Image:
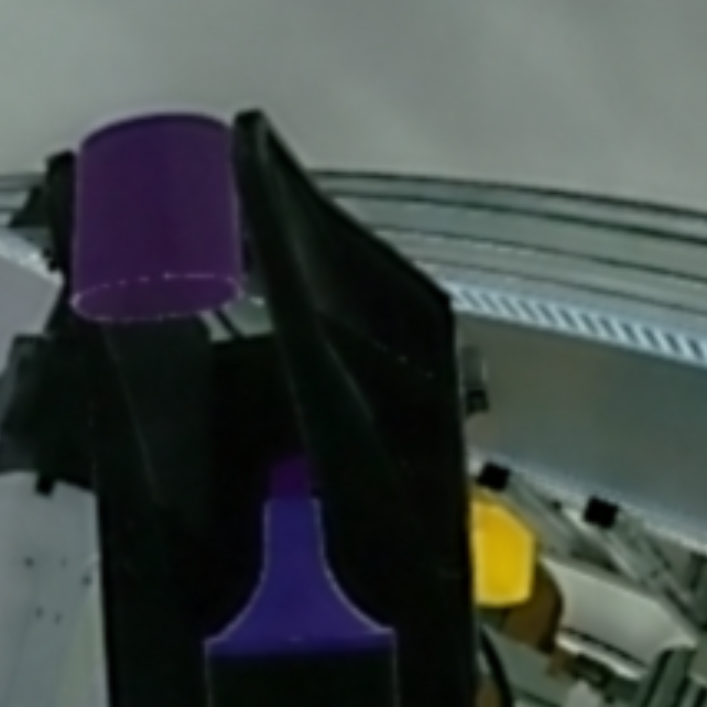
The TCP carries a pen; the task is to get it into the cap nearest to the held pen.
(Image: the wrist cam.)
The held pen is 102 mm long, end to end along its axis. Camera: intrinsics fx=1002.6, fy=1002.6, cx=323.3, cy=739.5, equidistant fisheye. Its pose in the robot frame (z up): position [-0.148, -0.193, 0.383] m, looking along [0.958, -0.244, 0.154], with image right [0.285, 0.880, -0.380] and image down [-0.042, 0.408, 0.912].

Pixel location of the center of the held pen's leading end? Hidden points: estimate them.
[289, 455]

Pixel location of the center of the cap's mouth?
[156, 298]

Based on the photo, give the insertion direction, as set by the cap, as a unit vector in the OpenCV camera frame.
[-0.05, -1.00, -0.03]

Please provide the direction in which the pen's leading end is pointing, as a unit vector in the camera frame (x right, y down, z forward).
[-0.05, -0.98, -0.17]

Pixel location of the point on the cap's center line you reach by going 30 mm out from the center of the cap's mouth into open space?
[160, 482]

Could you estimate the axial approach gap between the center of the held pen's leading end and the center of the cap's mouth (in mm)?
28.5 mm

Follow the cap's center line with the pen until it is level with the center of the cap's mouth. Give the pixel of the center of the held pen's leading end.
[281, 276]

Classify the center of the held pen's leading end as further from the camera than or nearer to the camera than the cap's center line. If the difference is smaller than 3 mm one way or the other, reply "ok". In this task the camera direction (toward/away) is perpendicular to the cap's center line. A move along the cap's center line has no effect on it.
nearer

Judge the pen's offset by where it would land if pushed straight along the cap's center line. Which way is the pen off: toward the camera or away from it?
Toward the camera, 6.6 mm.

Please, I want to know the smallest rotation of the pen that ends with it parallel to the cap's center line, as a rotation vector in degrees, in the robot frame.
[-2, -7, 4]

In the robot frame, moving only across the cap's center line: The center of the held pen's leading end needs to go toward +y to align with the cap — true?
no

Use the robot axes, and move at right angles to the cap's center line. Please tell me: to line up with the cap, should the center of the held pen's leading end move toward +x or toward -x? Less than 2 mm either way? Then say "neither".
neither

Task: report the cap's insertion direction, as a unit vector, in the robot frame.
[0.00, -0.45, -0.90]

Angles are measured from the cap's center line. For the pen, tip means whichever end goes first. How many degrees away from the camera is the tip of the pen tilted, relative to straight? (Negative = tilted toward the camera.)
-8°

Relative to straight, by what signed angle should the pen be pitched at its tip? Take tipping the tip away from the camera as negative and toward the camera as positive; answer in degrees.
-8°

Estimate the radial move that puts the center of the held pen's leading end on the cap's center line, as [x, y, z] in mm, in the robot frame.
[-0.9, -18.0, 9.0]
